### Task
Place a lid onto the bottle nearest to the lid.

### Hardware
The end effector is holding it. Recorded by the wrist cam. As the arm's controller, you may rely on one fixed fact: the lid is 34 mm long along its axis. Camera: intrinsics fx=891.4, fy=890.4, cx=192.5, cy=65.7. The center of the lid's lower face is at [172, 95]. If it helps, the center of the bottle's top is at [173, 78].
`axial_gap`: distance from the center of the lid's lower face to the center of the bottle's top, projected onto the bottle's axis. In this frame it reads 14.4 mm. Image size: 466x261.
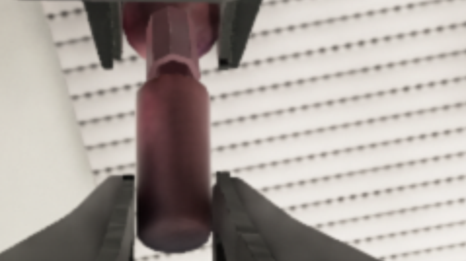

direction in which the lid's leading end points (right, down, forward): [-0.02, -0.78, 0.63]
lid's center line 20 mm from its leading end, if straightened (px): [174, 143]
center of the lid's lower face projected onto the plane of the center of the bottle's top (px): [171, 66]
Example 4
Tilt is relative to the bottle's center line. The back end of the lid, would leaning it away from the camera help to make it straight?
No
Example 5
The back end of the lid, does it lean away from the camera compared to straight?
Yes
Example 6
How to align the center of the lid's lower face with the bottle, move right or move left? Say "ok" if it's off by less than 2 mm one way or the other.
ok
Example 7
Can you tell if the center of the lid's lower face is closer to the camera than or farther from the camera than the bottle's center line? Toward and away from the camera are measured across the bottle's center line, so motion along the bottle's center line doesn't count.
closer
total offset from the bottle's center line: 3.0 mm
